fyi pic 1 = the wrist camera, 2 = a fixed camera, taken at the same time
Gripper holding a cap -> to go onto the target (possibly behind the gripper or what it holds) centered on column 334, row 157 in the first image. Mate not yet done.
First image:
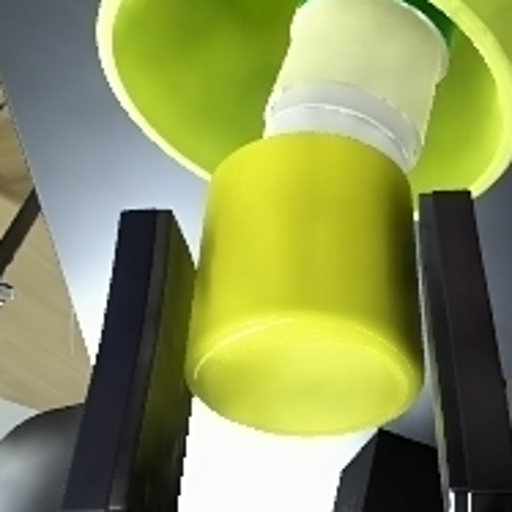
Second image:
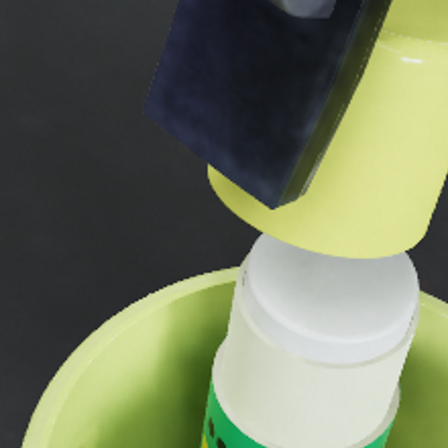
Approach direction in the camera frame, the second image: [-0.22, 0.66, 0.72]
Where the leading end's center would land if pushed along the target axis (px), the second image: (306, 254)
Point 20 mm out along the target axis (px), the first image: (302, 263)
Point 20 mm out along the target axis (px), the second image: (360, 168)

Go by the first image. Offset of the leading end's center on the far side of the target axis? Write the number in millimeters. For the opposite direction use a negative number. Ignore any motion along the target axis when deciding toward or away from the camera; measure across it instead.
-5
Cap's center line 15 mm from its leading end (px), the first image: (307, 287)

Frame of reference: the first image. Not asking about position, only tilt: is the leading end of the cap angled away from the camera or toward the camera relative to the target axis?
Away

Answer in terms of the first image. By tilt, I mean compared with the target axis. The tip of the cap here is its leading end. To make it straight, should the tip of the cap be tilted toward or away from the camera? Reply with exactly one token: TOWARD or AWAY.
TOWARD
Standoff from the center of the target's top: 12 mm
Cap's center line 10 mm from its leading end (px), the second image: (339, 129)
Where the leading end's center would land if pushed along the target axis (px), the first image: (329, 138)
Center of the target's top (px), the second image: (335, 271)
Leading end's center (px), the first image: (309, 200)

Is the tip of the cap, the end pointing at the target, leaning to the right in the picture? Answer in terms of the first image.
No
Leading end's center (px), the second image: (319, 193)

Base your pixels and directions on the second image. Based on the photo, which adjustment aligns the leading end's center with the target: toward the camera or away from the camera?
Toward

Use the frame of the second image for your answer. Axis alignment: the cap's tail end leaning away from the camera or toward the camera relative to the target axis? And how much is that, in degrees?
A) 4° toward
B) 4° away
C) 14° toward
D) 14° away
D

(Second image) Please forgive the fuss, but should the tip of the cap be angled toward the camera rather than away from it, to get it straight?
No

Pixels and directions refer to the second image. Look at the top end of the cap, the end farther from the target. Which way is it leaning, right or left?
Right

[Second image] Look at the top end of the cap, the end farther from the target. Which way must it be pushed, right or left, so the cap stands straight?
Left
